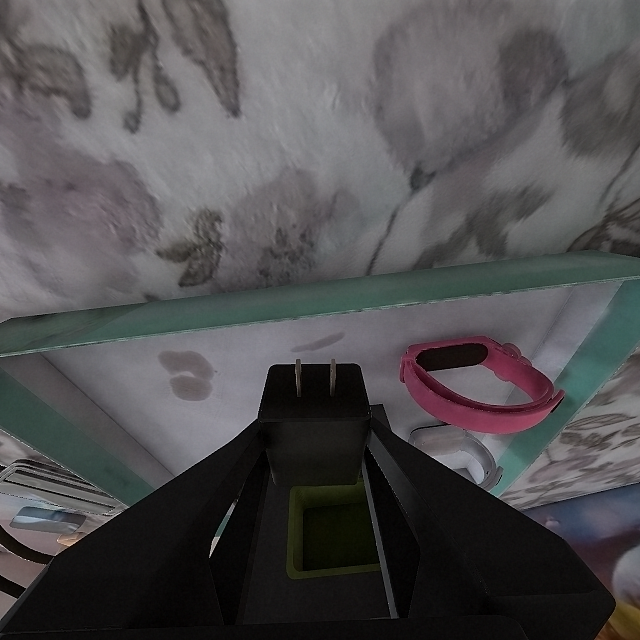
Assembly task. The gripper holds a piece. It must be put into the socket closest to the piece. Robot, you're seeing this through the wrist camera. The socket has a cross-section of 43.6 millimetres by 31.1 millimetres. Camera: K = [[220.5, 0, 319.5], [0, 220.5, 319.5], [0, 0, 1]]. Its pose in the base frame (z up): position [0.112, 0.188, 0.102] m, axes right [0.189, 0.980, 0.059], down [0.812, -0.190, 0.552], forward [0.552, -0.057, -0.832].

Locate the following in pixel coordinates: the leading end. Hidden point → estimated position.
[316, 454]

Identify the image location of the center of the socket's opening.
[337, 521]

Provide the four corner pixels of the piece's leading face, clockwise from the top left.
[280, 429], [351, 428], [359, 485], [272, 487]

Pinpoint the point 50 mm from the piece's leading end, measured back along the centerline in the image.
[314, 391]

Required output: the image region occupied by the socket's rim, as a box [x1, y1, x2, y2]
[292, 480, 390, 572]

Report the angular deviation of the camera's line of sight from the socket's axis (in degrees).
14°

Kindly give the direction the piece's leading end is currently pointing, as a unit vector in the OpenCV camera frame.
[0.00, 0.84, 0.54]

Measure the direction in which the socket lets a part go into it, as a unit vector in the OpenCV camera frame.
[0.10, 0.83, 0.55]

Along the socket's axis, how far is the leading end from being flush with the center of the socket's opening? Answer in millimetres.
Unclear when looking along the axis: about 18 to 34 mm. A look from the side would help.

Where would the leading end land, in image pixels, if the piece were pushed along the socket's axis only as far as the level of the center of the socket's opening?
[320, 474]

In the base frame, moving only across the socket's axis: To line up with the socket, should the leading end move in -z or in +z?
+z

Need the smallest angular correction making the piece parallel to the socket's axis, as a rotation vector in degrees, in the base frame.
[0, 1, 6]

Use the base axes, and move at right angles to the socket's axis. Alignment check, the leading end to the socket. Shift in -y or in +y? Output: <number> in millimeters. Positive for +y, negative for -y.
7.0

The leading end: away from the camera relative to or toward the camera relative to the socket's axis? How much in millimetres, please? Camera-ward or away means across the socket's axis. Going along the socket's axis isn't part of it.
away, 22.4 mm

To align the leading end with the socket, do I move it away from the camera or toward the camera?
toward

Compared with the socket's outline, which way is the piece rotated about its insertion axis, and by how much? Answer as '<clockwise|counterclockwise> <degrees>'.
clockwise 2

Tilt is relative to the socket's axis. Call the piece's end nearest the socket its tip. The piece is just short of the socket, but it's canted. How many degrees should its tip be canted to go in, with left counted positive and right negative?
-6°

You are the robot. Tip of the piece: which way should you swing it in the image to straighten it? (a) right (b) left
a
